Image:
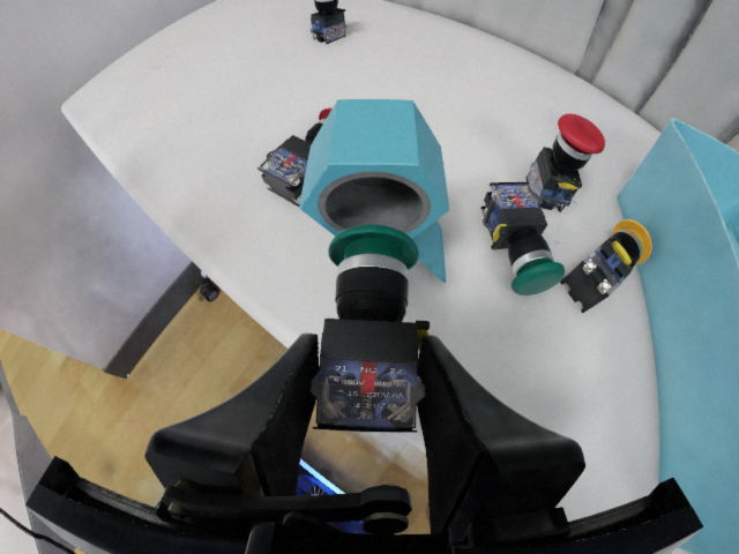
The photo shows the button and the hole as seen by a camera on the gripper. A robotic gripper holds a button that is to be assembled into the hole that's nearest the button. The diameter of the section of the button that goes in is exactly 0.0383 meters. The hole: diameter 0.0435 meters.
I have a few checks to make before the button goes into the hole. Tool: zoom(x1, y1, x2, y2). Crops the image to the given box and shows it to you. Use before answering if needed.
zoom(130, 50, 590, 510)
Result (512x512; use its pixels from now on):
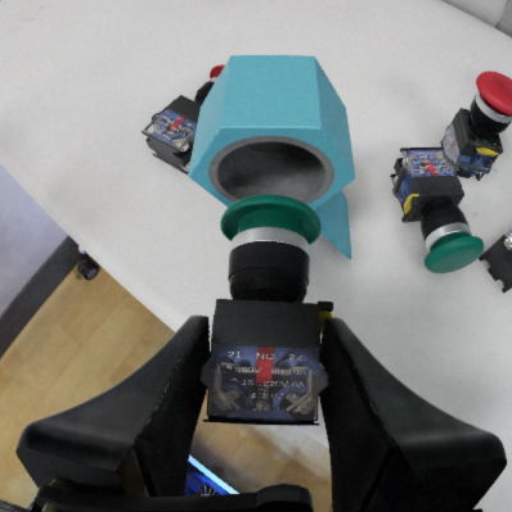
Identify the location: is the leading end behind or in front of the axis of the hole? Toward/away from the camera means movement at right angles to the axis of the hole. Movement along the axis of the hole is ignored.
behind
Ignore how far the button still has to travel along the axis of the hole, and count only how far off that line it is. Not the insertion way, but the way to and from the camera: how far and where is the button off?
3 mm too far from the camera
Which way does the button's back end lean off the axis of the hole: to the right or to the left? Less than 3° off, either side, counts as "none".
none
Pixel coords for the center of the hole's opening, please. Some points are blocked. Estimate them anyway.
(271, 177)
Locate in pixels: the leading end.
(271, 217)
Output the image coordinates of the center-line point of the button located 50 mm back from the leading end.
(264, 346)
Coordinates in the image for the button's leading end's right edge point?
(316, 219)
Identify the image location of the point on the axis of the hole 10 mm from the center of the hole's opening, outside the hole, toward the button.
(270, 198)
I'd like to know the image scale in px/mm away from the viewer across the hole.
1.5
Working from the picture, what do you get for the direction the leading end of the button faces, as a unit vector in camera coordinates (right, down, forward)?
[0.05, -0.90, 0.43]
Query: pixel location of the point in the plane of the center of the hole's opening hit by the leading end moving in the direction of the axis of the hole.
(272, 182)
